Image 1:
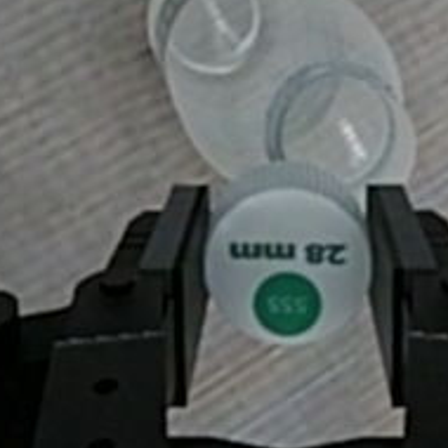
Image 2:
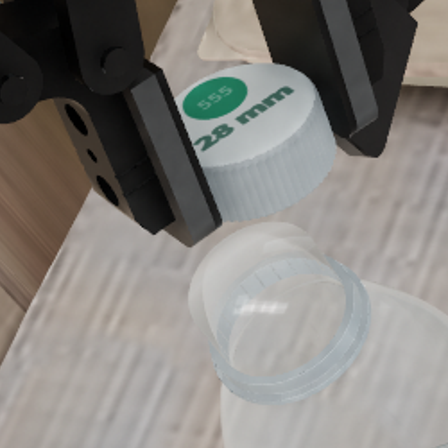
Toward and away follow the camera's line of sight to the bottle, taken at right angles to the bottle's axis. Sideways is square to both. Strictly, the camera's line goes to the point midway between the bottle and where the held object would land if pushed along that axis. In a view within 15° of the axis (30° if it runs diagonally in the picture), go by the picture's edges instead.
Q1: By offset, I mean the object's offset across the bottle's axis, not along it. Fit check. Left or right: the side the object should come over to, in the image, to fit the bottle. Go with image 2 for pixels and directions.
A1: Left
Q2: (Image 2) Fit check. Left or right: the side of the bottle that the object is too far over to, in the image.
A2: Right
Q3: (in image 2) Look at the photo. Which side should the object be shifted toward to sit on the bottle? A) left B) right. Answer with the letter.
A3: A
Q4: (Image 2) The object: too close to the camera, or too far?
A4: Too far
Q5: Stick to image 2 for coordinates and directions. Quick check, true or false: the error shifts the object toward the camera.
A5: False
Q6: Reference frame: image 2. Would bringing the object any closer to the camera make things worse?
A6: No
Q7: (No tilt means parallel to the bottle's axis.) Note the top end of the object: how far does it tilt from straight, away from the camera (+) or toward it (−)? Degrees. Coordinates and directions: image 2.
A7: 6°
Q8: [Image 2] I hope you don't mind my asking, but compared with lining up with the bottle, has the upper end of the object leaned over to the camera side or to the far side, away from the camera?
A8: Far side
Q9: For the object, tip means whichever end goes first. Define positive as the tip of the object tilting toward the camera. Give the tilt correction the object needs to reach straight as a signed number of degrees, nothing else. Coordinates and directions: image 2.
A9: -6
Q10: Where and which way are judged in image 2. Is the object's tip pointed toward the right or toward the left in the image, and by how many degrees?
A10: Toward the left, 12°
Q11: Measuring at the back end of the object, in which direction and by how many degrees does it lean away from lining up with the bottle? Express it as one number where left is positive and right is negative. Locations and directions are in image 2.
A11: -12°
